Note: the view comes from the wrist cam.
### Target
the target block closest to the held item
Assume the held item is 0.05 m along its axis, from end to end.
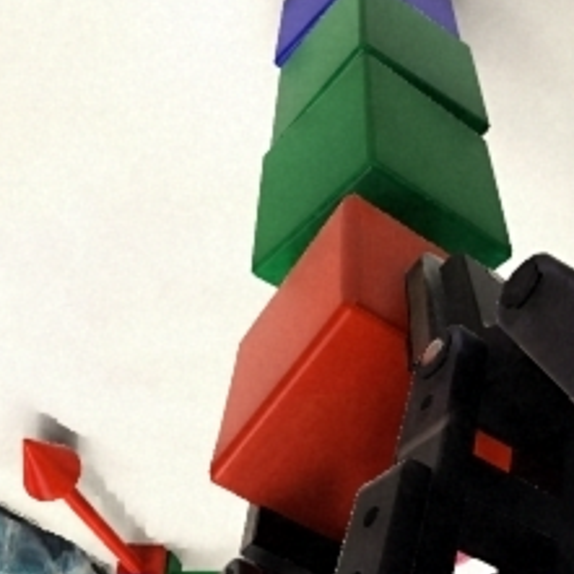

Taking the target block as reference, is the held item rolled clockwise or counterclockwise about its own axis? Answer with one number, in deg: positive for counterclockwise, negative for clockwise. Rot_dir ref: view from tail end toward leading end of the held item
6
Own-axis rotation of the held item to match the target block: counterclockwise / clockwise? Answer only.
clockwise
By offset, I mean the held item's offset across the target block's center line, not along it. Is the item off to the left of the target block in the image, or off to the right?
It's off to the left.
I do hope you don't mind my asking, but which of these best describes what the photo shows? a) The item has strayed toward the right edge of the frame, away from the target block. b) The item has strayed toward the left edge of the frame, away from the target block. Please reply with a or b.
b
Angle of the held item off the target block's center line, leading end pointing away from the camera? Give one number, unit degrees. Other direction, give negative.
20
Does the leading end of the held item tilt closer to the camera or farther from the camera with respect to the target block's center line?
farther
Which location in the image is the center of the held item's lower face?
(376,323)
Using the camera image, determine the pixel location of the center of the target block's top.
(382,267)
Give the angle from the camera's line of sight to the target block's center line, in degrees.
46°
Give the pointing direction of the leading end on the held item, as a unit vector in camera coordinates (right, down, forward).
[-0.01, -0.37, 0.93]
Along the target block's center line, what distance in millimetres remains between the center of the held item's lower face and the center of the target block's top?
18.7 mm
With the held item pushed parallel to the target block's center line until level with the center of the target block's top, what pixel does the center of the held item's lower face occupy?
(374,267)
